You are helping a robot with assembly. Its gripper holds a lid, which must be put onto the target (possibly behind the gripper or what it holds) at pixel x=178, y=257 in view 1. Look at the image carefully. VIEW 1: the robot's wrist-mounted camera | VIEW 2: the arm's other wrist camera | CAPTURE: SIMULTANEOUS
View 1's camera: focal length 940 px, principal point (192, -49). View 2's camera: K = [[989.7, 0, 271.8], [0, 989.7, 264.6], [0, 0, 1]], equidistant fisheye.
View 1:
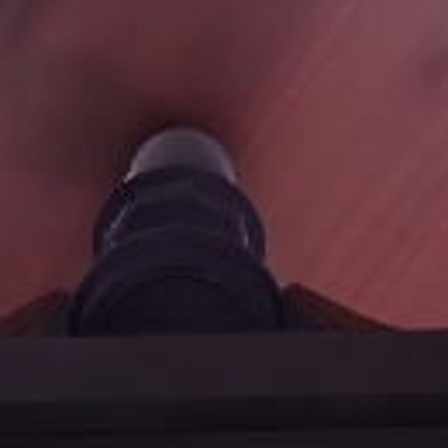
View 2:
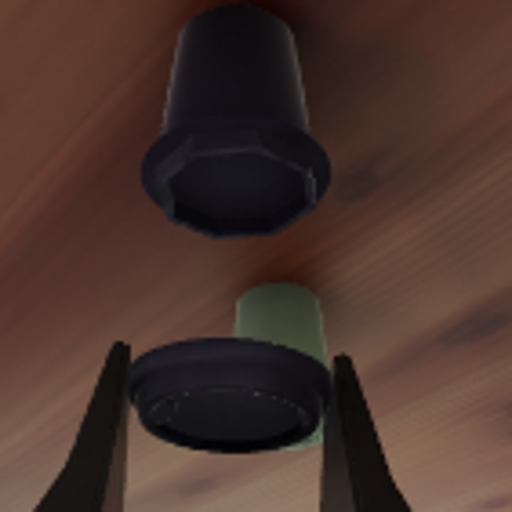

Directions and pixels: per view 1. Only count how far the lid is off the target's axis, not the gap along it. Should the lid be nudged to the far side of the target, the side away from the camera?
Yes
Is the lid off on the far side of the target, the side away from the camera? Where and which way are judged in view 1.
No
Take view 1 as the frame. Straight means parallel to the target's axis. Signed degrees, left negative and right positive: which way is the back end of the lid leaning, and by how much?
+2.0°
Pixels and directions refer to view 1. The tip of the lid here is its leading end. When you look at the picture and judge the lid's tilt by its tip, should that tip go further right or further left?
The tip should go further right.
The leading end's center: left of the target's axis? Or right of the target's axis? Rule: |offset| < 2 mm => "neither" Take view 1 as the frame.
neither
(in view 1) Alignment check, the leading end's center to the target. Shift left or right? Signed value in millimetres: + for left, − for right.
+0.2
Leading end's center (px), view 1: (177, 327)
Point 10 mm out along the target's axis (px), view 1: (177, 284)
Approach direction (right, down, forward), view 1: [0.01, -0.20, 0.98]
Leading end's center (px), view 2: (229, 384)
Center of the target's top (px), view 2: (235, 196)
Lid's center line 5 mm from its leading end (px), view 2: (228, 411)
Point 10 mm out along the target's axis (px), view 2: (235, 241)
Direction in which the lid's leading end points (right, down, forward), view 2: [0.01, -0.86, 0.52]
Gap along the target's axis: 34.5 mm
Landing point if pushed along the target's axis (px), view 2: (229, 217)
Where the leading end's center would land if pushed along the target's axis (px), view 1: (181, 224)
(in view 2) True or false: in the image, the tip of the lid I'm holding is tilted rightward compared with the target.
True
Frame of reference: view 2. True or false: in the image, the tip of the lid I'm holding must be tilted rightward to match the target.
False
